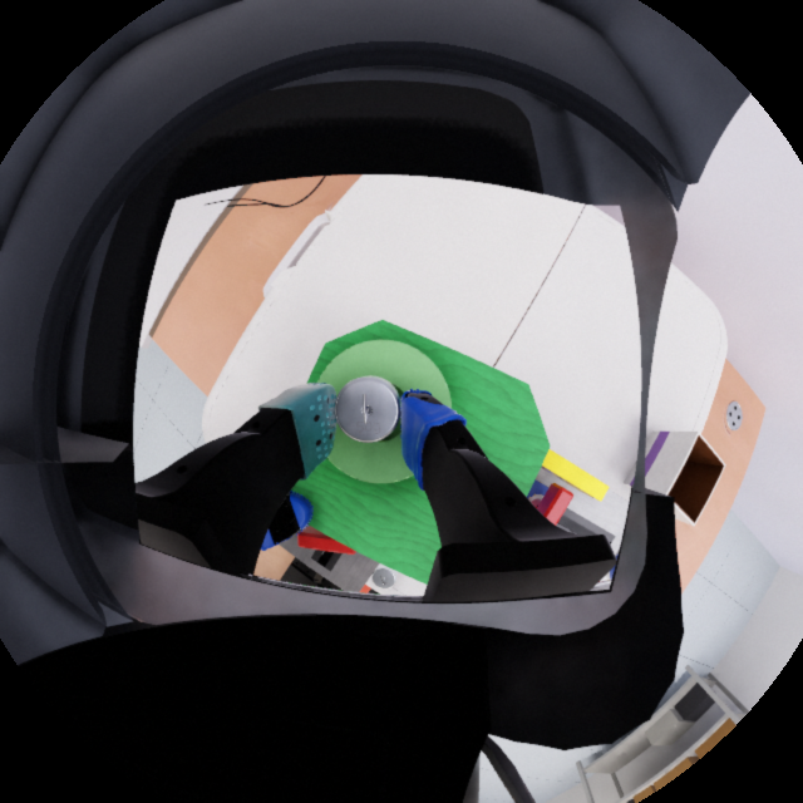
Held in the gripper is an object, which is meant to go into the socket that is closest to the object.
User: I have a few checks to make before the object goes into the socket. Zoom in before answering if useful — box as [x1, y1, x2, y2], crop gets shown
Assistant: [310, 340, 450, 480]
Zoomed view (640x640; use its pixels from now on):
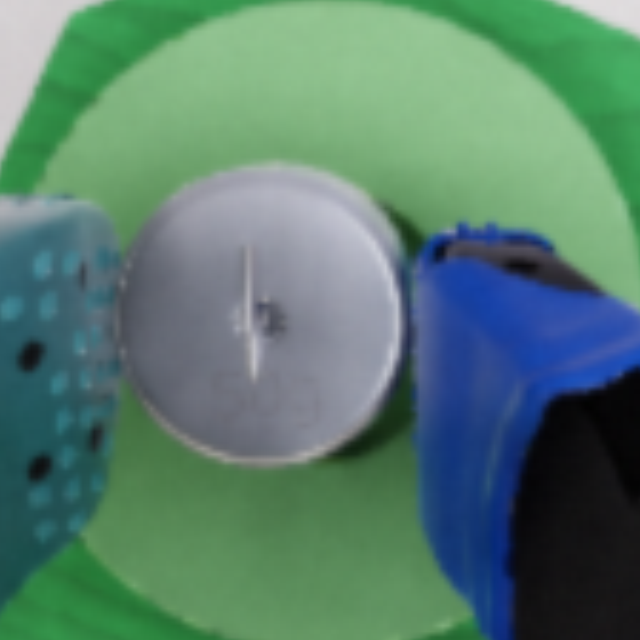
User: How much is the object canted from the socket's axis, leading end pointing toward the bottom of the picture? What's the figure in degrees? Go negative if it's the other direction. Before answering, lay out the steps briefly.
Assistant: Leading end at [278, 299]
20 mm back along its center line: [250, 331]
If it were straight, that would be at [217, 283]
The difference has a component of 47.1 px toward the bottom of the picture
At about 13.03 px/mm, that's 47.1 / 13.03 = 3.6 mm
Its rear end leans asin(3.6 / 20) = 10° that way, so its leading end points toward the top of the picture
Final answer: -10
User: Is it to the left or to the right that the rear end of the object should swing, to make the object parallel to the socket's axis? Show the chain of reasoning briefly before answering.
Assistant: Leading end at [278, 299]
20 mm back along its center line: [250, 331]
If it were straight, that would be at [217, 283]
The difference has a component of 31.8 px to the right
At about 12.56 px/mm, that's 31.8 / 12.56 = 2.5 mm
Its rear end leans asin(2.5 / 20) = 7° that way, so its leading end points to the left
Final answer: Left
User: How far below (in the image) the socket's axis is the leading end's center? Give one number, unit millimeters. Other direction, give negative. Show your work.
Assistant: Leading end at [278, 299], socket at [309, 322]
Gap along the axis ≈ 16.9 mm
Pushed straight in, it lands at [317, 308]
Its miss has a component of 13.4 px toward the top of the picture
Scale that way ≈ 9.86 px/mm
Offset = 13.4 / 9.86 = 1.4 mm
Final answer: -1.4
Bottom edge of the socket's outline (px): [309, 465]
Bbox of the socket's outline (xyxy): [173, 180, 451, 465]
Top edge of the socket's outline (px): [310, 180]
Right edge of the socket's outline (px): [451, 321]
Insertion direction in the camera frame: [0.14, 0.07, 0.99]
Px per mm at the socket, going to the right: 9.6
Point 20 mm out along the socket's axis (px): [261, 312]
